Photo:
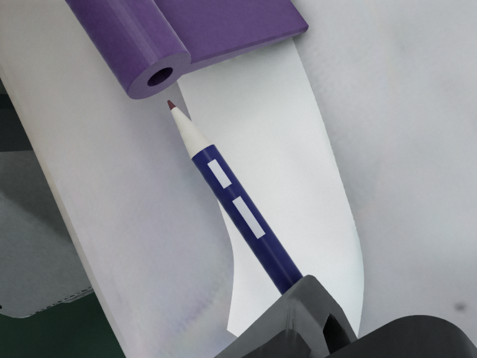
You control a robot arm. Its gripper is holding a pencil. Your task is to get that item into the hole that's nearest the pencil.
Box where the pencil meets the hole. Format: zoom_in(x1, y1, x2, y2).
zoom_in(100, 60, 260, 220)
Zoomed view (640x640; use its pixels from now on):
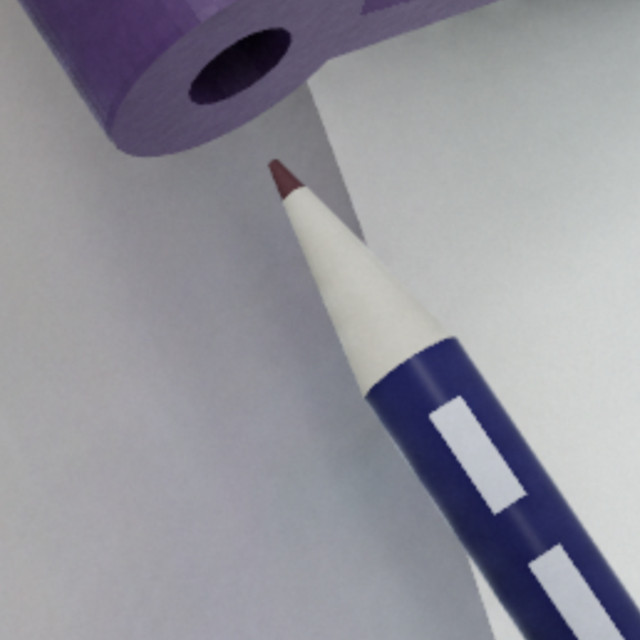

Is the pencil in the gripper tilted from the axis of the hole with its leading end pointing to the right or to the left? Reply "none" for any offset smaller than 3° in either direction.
none

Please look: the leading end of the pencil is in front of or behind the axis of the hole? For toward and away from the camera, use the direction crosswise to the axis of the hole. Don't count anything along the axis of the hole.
in front

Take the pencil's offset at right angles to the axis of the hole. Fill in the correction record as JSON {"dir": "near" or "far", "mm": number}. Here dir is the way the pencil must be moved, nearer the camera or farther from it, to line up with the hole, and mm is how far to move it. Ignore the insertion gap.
{"dir": "far", "mm": 5}

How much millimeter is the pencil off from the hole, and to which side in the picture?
2 mm to the left

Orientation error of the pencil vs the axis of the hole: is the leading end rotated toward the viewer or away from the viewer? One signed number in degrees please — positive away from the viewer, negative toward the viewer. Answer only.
-2

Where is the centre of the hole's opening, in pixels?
[240, 66]

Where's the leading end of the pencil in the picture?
[271, 160]

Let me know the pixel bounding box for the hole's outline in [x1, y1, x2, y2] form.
[189, 28, 291, 104]

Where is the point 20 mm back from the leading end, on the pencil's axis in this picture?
[429, 396]

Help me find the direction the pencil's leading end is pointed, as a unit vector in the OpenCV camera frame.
[-0.56, -0.82, 0.10]

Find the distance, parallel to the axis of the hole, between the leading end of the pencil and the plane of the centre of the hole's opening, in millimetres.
9 mm

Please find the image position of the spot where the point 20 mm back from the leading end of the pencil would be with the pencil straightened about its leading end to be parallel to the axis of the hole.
[427, 394]

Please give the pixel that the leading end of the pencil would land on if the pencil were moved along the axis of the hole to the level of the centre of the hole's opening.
[203, 58]

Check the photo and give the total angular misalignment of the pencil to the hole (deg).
2°
